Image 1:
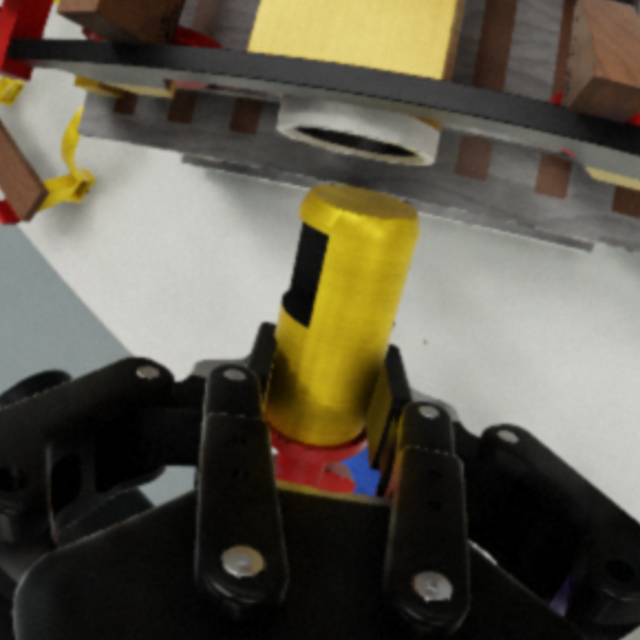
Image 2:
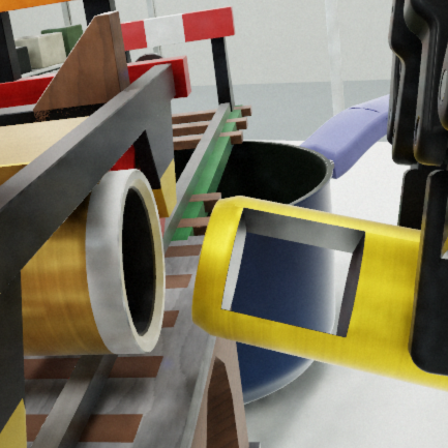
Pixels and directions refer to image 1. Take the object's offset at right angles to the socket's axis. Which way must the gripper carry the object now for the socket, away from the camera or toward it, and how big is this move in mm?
Toward the camera, 2.1 mm.
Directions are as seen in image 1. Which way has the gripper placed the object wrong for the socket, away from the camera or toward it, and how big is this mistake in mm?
Away from the camera, 2.1 mm.
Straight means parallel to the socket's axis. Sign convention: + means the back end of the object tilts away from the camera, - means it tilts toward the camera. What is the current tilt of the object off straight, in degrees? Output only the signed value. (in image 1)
+15
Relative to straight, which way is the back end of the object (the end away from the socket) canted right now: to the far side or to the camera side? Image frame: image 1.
Far side
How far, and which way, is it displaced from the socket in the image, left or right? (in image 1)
5.5 mm right
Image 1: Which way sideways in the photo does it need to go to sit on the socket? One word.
left
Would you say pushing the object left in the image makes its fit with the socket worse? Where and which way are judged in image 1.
No
